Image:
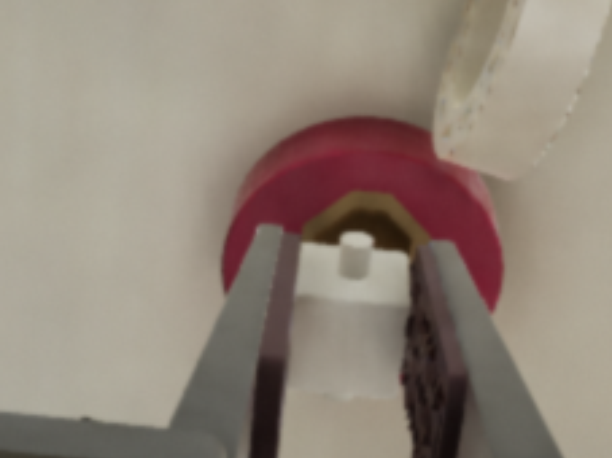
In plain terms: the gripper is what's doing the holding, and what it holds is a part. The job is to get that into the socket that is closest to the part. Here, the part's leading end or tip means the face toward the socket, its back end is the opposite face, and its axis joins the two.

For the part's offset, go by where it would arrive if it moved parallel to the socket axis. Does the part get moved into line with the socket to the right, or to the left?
right

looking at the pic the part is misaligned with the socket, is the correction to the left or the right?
to the right

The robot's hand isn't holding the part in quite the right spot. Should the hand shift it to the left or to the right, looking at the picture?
It should shift it to the right.

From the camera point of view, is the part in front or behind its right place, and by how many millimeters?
In front, 13.5 mm

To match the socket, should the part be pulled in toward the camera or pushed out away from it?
Pushed out
